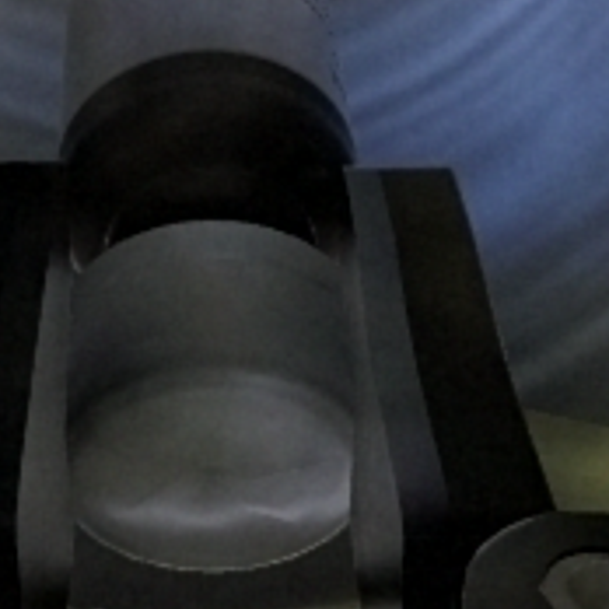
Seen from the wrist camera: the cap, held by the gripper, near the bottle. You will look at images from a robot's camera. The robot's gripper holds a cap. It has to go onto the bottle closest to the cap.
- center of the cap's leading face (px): x=211, y=327
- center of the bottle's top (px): x=212, y=291
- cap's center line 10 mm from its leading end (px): x=213, y=438
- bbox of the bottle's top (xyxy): [104, 207, 319, 369]
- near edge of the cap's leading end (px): x=205, y=216
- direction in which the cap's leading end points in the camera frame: [0.00, -0.65, 0.76]
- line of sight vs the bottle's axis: 42°
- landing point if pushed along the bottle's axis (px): x=208, y=275
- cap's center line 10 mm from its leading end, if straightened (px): x=216, y=432
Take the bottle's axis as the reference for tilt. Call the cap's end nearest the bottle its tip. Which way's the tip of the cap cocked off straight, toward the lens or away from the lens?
Toward
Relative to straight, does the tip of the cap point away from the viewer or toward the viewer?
toward
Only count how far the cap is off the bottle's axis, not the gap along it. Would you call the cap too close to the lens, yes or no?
Yes
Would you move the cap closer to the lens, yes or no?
No
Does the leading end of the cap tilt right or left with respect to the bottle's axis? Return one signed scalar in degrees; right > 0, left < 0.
1
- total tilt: 3°
